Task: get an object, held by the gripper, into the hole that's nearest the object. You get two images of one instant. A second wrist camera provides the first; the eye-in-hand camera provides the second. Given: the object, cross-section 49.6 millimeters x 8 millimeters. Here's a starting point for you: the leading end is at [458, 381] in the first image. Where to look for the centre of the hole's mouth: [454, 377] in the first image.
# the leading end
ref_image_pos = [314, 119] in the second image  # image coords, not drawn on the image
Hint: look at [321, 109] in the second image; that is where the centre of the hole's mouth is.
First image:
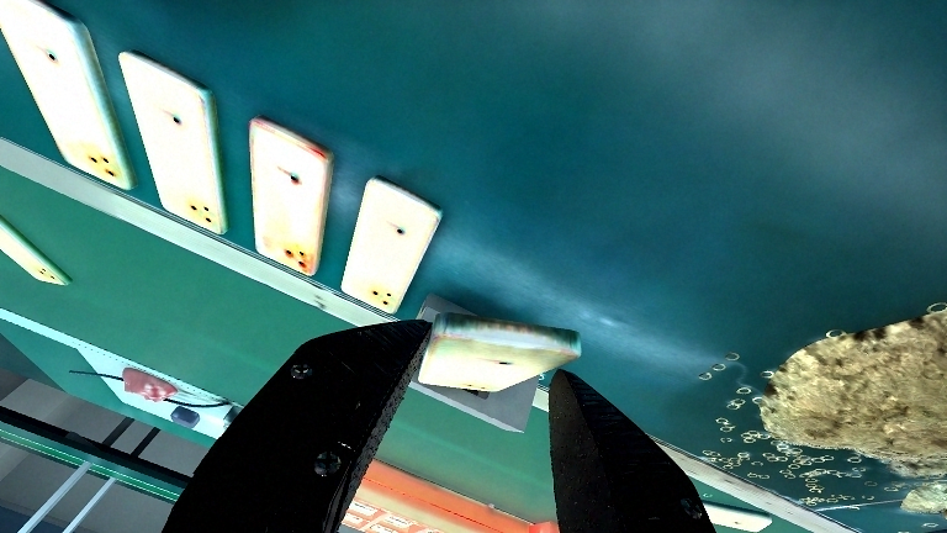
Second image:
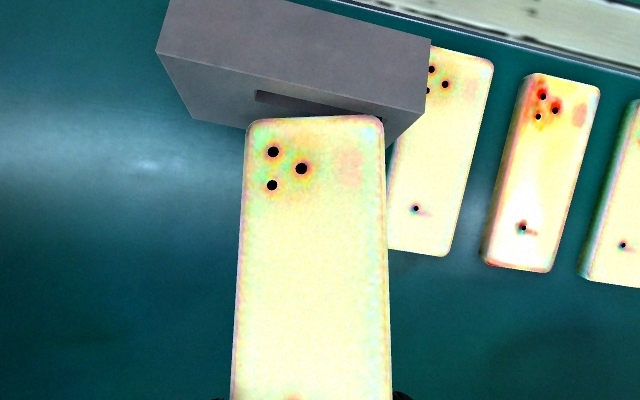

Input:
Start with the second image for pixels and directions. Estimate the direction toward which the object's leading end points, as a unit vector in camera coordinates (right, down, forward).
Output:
[0.01, -0.98, 0.19]
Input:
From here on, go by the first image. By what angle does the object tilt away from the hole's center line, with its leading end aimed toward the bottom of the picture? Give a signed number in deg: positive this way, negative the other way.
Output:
4.7
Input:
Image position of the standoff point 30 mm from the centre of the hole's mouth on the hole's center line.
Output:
[468, 373]
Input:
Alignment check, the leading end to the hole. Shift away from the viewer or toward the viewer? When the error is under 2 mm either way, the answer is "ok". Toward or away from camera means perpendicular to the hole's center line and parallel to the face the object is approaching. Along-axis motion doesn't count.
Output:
ok
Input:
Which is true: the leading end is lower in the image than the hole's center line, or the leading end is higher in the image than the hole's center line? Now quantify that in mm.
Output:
2.9 mm lower
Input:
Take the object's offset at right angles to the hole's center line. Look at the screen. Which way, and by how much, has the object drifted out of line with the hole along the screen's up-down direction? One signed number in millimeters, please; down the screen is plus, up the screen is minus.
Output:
+2.9 mm
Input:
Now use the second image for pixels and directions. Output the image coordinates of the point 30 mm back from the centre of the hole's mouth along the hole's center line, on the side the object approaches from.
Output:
[308, 186]
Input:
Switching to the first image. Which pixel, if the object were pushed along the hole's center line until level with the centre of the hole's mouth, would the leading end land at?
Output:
[456, 381]
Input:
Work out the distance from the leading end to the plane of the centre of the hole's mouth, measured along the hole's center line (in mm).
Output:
5.5
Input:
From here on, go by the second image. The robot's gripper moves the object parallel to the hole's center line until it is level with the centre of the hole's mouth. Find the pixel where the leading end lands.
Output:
[316, 106]
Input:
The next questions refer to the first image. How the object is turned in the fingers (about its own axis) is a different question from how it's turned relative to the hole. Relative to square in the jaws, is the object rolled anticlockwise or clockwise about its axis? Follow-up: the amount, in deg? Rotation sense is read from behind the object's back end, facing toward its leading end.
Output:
12.1 degrees anticlockwise
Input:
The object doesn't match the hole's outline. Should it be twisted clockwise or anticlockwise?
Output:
clockwise
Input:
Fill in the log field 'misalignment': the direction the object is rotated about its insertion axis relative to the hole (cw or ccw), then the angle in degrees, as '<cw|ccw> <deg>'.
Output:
ccw 15.7
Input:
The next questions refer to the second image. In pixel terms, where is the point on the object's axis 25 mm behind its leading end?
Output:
[313, 186]
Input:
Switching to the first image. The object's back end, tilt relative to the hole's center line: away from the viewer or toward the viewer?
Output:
toward
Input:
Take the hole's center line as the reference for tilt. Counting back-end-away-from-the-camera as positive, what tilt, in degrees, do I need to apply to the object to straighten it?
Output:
6.6 degrees
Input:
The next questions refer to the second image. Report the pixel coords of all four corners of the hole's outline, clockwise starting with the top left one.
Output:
[253, 88], [389, 118], [380, 128], [254, 100]
